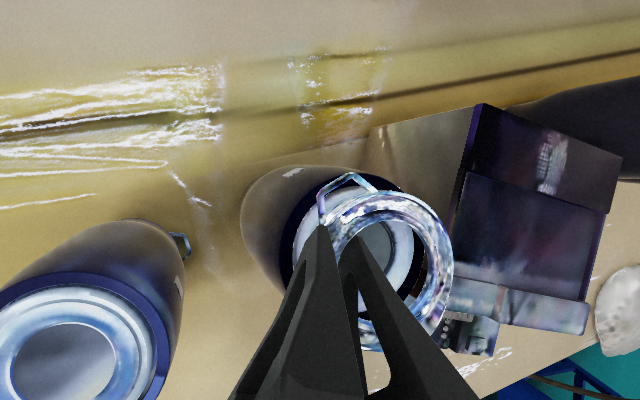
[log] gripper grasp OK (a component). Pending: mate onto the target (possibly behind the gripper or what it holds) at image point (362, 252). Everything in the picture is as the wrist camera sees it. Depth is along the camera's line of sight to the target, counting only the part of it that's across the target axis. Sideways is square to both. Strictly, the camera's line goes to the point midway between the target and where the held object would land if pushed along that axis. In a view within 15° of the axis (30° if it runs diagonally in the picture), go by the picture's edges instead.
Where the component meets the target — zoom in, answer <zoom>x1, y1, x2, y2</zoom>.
<zoom>250, 140, 500, 390</zoom>
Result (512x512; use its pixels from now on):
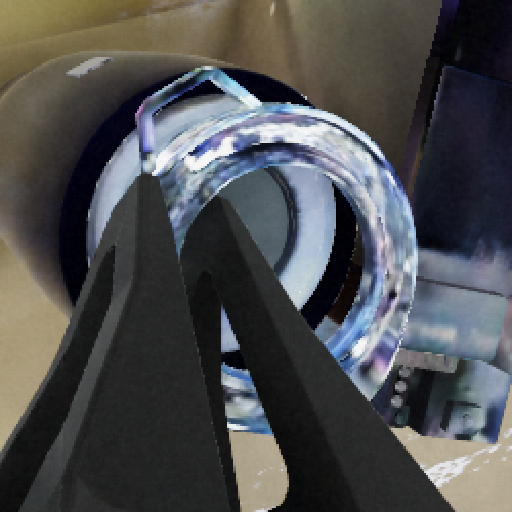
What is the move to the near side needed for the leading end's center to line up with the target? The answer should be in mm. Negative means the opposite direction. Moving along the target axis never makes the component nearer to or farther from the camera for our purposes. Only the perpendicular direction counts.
5.2
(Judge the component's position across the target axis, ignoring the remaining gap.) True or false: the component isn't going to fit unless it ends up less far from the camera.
True
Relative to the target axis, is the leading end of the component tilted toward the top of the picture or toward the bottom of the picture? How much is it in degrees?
up, 1°
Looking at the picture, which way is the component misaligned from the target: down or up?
Down
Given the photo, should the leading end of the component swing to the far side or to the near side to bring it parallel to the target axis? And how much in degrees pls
0°
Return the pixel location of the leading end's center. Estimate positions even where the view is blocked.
(259, 258)
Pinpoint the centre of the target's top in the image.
(230, 230)
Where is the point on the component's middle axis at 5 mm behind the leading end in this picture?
(270, 265)
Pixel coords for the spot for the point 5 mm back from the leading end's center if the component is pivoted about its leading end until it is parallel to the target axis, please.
(270, 264)
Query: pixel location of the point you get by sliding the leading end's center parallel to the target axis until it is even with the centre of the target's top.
(243, 250)
